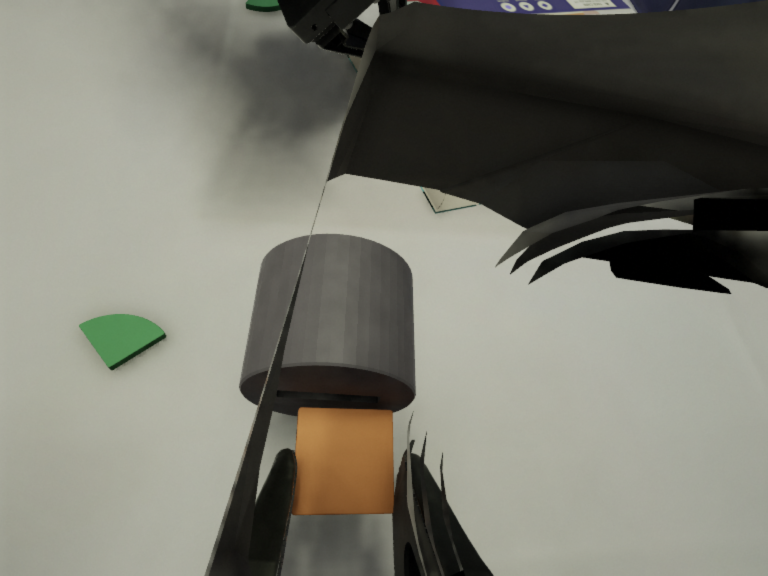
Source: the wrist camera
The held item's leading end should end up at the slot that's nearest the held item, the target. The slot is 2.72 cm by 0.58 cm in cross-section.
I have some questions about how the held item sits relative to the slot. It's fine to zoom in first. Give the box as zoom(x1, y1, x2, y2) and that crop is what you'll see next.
zoom(240, 320, 450, 530)
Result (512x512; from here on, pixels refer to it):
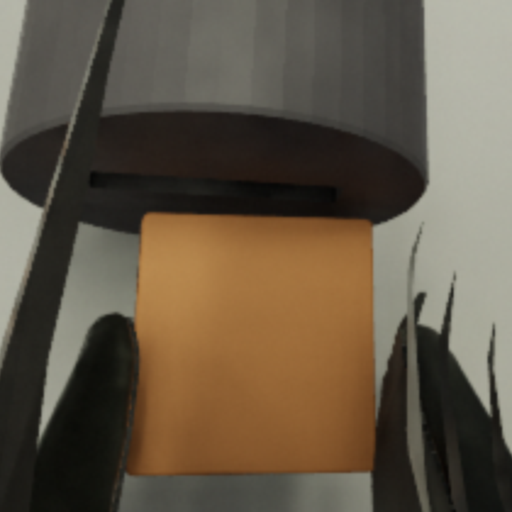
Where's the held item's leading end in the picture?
(257, 218)
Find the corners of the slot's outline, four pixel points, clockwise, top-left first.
(88, 171), (343, 187), (335, 202), (89, 187)
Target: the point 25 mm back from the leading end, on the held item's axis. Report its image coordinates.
(251, 466)
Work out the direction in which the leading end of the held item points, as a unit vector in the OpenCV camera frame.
[-0.01, -0.91, 0.42]
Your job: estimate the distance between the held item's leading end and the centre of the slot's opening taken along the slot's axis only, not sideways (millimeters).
1.8 mm
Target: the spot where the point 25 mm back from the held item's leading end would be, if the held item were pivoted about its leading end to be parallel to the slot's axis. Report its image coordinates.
(244, 465)
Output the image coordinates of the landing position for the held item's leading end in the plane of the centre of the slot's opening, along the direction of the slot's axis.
(258, 203)
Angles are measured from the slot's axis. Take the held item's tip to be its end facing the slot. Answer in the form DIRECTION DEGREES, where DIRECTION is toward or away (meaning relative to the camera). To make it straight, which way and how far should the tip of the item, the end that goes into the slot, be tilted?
away 6
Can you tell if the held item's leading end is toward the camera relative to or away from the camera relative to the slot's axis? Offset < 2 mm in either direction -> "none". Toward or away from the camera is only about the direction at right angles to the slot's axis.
away
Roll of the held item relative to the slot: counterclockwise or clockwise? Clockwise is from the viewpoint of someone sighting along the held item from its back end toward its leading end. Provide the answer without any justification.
clockwise
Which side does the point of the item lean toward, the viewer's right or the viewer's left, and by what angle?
The viewer's left, 2°
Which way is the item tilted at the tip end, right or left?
Left
